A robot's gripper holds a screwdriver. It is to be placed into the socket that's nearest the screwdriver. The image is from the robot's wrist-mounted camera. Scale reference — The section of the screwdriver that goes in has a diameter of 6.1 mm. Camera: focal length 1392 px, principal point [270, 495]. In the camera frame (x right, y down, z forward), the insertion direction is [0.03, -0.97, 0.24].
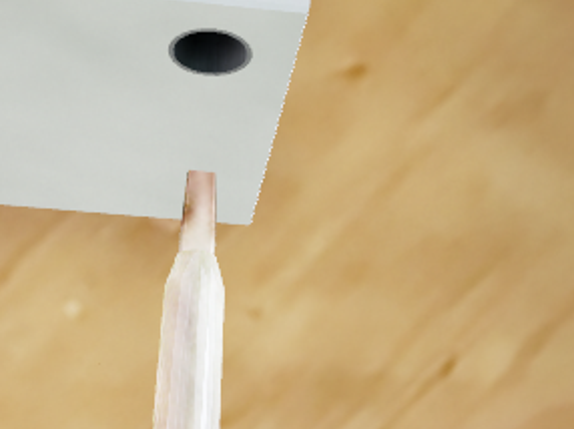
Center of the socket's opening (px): [210, 52]
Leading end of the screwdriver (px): [201, 172]
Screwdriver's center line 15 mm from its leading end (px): [192, 325]
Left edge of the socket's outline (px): [171, 50]
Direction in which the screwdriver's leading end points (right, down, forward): [0.04, -0.97, 0.24]
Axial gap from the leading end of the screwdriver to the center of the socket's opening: 0.0090 m
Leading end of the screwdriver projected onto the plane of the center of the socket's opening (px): [205, 84]

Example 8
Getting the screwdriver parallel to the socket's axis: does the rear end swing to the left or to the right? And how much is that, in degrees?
1° right

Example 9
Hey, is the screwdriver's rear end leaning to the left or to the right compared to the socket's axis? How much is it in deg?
1° left

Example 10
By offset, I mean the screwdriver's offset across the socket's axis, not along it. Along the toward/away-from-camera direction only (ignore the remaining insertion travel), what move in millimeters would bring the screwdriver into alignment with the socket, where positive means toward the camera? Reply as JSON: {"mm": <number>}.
{"mm": 5.5}

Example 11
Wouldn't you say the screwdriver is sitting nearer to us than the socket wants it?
No
